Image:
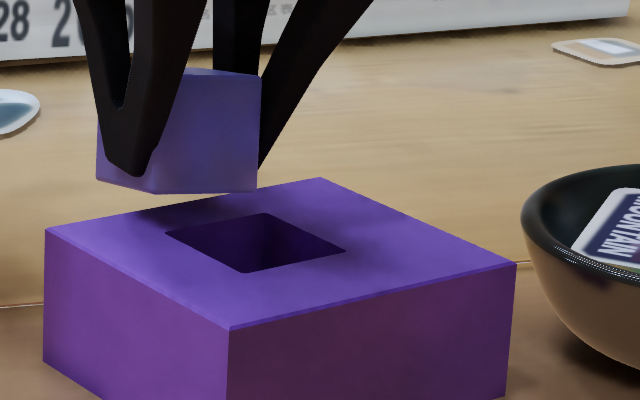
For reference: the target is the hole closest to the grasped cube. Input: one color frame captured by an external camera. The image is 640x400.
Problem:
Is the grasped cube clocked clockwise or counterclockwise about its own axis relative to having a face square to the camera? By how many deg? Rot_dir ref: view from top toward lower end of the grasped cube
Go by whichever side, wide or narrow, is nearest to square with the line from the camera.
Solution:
29° counterclockwise

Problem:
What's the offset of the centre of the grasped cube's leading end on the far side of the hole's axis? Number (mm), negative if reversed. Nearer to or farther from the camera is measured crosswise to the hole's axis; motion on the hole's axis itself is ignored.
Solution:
21.2

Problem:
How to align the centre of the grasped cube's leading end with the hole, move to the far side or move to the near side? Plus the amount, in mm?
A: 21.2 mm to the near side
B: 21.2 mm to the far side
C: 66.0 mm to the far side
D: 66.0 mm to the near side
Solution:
A

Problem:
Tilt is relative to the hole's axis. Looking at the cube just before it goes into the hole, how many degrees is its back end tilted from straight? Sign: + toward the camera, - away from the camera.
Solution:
-12°

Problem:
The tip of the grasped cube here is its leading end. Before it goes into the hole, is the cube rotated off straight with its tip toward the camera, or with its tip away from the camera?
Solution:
It's rotated with its tip toward the camera.

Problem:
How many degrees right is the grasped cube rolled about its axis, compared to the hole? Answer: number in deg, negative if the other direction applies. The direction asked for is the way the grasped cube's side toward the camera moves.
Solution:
-6

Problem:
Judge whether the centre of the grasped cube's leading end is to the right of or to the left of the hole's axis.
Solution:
left

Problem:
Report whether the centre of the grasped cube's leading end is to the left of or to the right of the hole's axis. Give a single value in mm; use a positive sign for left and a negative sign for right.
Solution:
19.0

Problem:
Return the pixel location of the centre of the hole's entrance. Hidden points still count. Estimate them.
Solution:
(255, 241)

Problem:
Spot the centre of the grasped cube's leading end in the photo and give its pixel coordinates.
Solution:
(175, 187)

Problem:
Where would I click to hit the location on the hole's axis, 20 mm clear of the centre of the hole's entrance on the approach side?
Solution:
(259, 158)

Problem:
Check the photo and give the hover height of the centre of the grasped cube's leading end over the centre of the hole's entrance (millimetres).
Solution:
5.4

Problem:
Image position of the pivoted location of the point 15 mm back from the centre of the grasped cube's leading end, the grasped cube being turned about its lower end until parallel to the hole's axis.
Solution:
(177, 126)

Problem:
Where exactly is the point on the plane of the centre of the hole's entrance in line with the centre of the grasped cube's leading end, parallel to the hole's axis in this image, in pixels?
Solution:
(174, 208)

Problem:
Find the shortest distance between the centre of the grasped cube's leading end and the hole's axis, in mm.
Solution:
28.5
